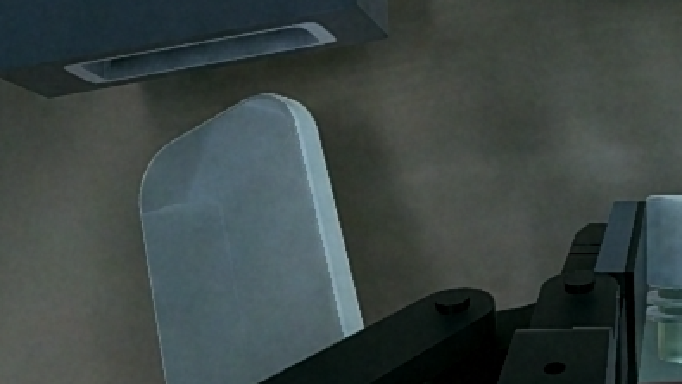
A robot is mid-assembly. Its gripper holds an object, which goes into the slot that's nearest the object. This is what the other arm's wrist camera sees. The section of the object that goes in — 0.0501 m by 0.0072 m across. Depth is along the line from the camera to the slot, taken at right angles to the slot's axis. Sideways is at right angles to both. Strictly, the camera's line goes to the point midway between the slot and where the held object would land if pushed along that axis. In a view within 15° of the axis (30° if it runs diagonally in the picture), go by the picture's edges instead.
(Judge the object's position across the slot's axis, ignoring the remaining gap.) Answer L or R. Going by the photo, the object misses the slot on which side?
R
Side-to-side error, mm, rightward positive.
3.7 mm
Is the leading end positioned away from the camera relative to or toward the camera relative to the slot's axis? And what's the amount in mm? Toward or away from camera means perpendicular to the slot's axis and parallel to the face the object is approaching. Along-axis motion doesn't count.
16.8 mm away
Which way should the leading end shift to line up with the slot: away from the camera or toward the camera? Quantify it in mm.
16.8 mm toward
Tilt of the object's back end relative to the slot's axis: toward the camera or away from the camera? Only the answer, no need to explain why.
toward
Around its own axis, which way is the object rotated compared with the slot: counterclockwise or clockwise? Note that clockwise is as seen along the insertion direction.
counterclockwise
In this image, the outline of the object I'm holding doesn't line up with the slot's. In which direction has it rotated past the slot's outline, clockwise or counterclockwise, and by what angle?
Counterclockwise, 16°.
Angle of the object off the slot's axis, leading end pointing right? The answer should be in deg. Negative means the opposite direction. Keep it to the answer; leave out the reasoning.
-10
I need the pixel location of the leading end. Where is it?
[217, 122]
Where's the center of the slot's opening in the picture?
[201, 53]
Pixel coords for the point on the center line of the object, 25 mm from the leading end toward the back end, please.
[235, 216]
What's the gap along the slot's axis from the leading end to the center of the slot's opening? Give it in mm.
9.9 mm
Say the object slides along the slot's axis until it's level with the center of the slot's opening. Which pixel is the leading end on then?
[218, 85]
